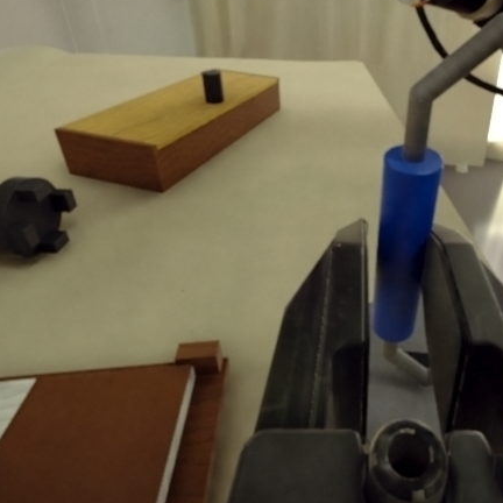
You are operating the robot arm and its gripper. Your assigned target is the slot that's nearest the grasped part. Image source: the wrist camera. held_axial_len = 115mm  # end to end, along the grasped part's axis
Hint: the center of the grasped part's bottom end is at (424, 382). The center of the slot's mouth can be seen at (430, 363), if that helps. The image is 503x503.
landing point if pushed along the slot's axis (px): (423, 388)

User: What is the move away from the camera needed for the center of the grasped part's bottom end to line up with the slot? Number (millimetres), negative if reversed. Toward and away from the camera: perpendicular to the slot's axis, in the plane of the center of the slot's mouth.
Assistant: 10.3

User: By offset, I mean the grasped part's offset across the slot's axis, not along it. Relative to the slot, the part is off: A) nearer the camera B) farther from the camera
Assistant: A
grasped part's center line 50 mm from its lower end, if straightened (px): (450, 269)

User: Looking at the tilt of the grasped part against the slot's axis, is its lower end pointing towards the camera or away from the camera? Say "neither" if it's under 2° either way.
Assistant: away
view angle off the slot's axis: 37°
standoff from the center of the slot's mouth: 3.2 mm
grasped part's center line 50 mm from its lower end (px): (448, 277)
